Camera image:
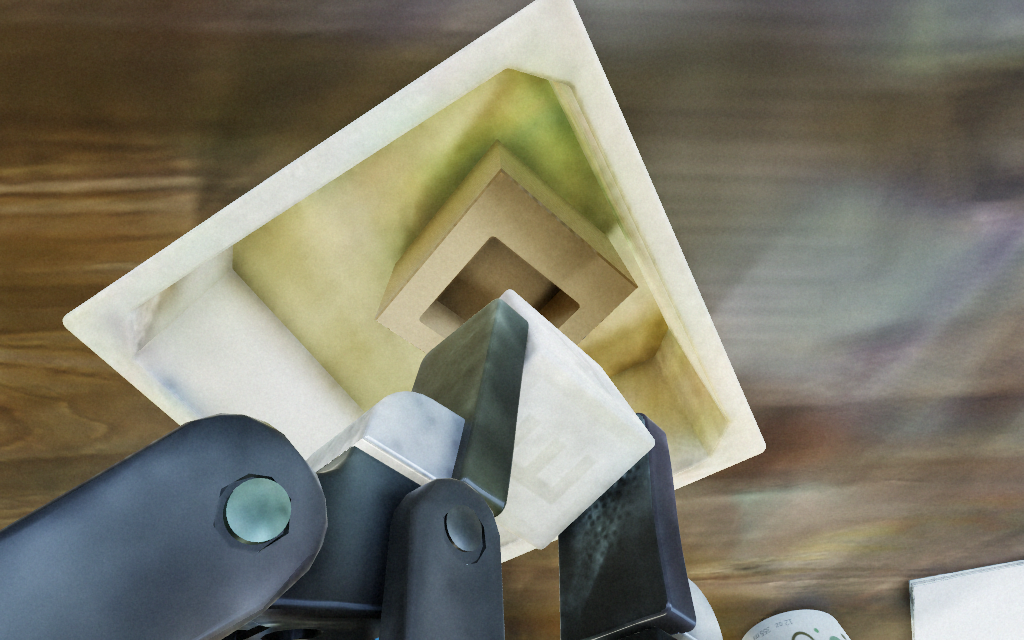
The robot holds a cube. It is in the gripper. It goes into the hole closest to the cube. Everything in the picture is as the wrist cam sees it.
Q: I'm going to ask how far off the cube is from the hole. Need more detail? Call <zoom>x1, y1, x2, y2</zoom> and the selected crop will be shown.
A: <zoom>270, 170, 670, 570</zoom>
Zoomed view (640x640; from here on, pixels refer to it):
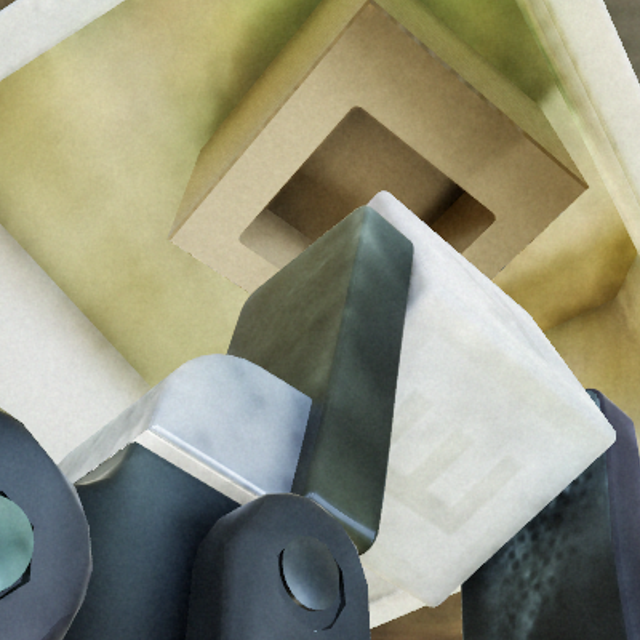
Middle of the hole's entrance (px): (367, 228)
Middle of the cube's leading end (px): (385, 330)
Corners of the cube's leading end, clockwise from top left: (381, 184), (531, 314), (387, 456), (229, 346)
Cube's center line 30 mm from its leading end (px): (435, 464)
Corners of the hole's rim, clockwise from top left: (356, 103), (498, 217), (377, 336), (235, 239)
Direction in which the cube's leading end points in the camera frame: [-0.18, -0.37, 0.91]
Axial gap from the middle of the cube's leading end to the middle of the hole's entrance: 30.5 mm
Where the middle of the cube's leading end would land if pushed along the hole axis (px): (376, 226)
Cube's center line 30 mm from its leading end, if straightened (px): (398, 492)
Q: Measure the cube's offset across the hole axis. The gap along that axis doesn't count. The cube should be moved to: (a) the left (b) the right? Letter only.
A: a
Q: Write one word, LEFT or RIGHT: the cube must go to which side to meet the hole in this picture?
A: LEFT
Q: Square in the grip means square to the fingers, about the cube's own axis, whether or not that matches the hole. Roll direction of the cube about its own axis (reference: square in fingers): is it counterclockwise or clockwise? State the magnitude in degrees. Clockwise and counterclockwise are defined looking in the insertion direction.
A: 0°
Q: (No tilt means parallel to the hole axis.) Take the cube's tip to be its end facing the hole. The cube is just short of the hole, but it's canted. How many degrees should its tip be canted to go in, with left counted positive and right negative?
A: -8°
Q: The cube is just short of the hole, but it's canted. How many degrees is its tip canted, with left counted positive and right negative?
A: +8°
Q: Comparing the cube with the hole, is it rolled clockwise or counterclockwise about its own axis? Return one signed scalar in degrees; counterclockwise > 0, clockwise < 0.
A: -4
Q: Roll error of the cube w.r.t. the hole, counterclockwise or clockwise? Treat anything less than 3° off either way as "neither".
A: Clockwise
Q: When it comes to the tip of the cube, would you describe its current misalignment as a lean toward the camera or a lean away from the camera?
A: Away
